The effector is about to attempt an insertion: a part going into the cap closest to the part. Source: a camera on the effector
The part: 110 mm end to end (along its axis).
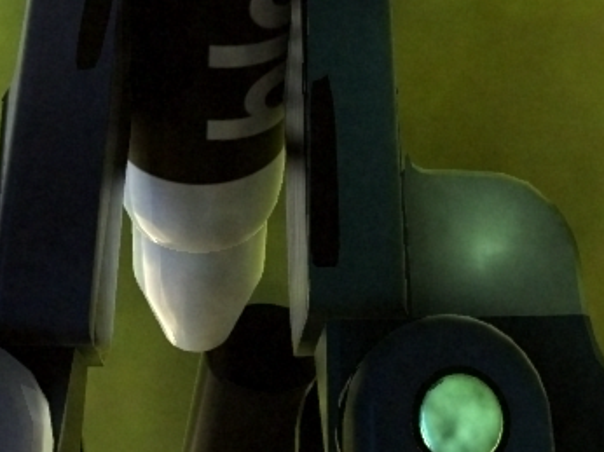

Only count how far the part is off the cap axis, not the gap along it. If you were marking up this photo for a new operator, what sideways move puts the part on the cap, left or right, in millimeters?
Right, 8.4 mm
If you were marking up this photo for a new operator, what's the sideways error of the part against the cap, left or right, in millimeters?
Left, 8.4 mm
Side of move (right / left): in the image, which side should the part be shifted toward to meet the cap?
Right
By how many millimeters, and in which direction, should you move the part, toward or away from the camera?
2.8 mm away from the camera
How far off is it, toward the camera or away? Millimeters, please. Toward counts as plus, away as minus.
+2.8 mm
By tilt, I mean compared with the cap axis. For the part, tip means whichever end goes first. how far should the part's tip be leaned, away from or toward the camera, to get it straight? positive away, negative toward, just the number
-8°
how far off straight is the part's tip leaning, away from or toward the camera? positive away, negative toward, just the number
+8°
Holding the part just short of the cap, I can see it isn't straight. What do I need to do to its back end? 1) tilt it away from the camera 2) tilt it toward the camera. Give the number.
1
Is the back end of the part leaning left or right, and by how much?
Left, 2°
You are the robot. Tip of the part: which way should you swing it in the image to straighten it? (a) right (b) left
b
